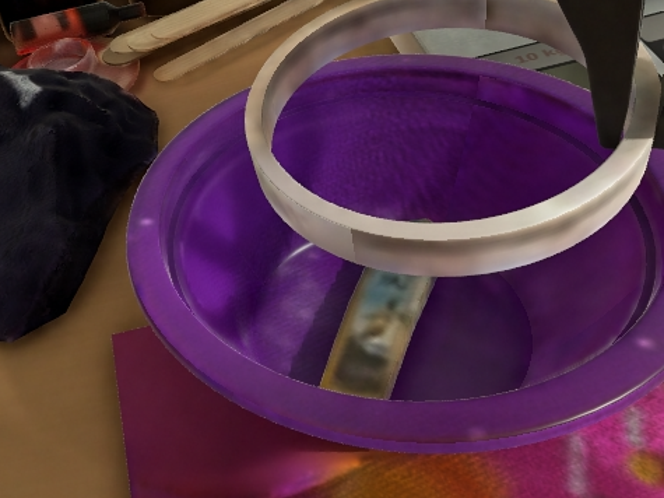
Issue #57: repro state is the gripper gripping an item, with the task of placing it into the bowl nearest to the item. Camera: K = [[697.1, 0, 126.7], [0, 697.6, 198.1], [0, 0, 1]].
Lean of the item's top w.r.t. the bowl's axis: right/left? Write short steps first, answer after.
Lower end at (430, 129)
10 mm back along its center line: (430, 101)
If it were straight, that would be at (432, 98)
The difference has a component of 2.7 px left
At about 4.21 px/mm, that's 2.7 / 4.21 = 0.6 mm
Its top leans asin(0.6 / 10) = 3° that way, so its lower end points right
Answer: Left
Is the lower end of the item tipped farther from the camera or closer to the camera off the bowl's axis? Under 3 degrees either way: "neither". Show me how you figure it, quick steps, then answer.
If it were straight, the item would be seen about 52° from end-on
It's seen about 45° from end-on
Its top leans 52 - 45 = 7° closer to the camera, so its lower end points farther from the camera
Answer: Farther
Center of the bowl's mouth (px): (385, 196)
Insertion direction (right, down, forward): [0.23, 0.73, 0.64]
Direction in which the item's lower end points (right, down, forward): [0.32, 0.64, 0.70]
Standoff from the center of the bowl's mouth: 25.3 mm
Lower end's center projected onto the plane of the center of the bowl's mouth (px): (426, 198)
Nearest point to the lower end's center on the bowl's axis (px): (386, 128)
